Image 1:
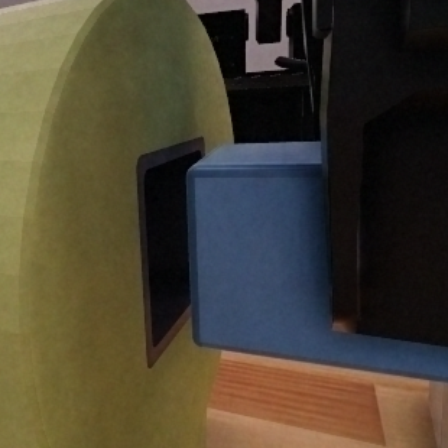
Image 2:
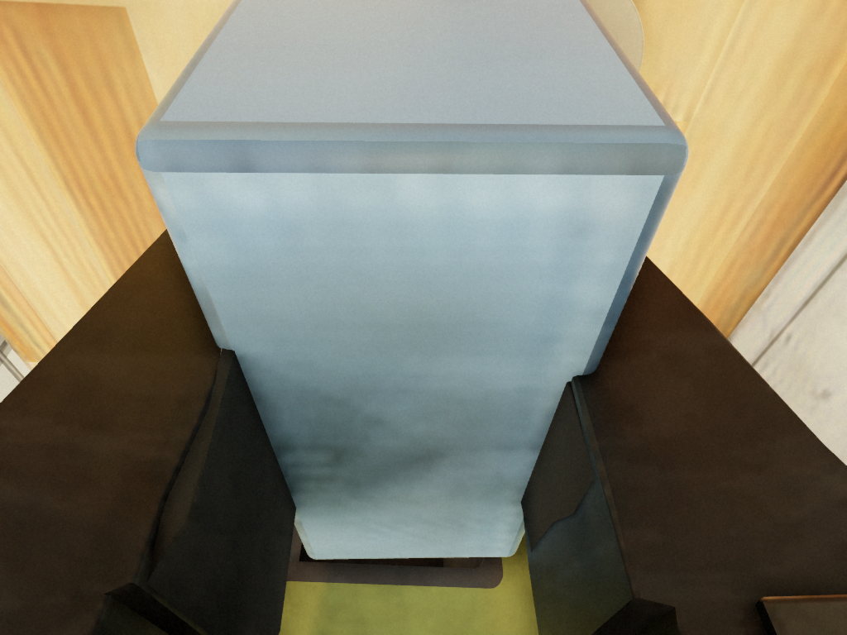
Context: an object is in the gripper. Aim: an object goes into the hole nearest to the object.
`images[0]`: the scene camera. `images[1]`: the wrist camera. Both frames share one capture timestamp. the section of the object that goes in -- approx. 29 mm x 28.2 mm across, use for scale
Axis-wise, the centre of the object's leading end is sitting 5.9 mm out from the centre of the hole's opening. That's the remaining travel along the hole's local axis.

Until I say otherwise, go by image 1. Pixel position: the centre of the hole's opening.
[179, 237]
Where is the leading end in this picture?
[204, 233]
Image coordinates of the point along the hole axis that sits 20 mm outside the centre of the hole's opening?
[293, 248]
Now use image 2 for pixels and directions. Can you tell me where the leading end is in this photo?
[412, 462]
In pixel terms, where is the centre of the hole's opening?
[387, 465]
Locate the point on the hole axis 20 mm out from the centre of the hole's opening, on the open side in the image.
[400, 396]
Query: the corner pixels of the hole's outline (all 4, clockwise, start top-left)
[308, 380], [472, 393], [485, 569], [275, 560]
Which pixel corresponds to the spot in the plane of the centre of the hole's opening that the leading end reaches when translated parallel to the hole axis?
[407, 479]
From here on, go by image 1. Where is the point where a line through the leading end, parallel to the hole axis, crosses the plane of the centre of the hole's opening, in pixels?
[173, 231]
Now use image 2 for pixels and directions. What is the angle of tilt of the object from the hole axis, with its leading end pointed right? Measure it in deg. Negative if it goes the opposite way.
6
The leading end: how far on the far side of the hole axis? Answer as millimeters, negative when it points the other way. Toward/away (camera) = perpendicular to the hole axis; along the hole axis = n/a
-1.7
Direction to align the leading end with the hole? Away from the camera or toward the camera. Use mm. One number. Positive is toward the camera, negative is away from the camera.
-1.7
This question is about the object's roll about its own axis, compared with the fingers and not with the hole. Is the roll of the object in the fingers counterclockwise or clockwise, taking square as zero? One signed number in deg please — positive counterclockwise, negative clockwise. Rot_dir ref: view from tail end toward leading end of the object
-1
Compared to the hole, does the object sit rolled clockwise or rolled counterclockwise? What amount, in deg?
1° counterclockwise
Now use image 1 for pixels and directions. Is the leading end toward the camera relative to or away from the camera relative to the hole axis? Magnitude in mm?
3.8 mm toward
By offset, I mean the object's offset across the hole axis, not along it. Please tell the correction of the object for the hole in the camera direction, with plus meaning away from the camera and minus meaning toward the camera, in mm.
+3.8 mm
